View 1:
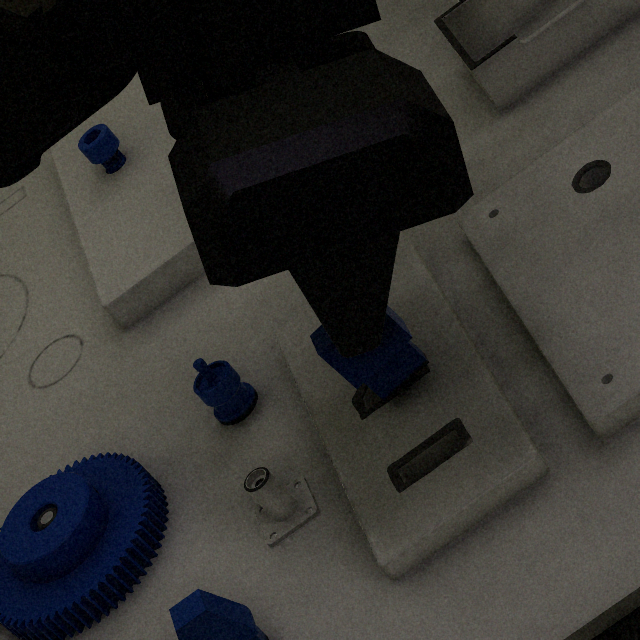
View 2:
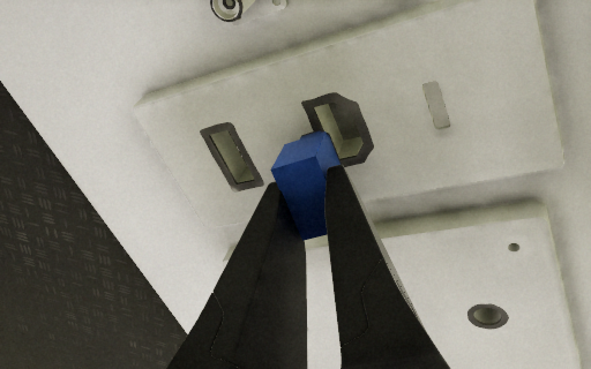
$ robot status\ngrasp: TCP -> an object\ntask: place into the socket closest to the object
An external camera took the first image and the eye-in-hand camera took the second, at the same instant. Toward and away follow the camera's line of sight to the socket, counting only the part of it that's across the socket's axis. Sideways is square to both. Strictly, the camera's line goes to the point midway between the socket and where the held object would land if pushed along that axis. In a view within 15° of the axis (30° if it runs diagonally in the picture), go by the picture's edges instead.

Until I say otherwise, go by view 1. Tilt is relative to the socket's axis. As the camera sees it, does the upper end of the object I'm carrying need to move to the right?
Yes

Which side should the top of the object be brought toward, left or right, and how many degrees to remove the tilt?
Right, 7°

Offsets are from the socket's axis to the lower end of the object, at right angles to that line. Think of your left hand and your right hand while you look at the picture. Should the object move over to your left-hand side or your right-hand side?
It should move over to the left-hand side.

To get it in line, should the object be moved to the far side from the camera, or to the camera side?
To the far side from the camera, 7 mm.

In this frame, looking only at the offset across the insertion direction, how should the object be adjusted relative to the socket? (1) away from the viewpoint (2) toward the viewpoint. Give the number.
1

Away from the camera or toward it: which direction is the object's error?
Toward the camera.

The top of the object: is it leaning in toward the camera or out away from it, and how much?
Out away from the camera, 8 degrees

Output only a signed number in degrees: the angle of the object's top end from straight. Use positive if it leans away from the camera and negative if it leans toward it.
8
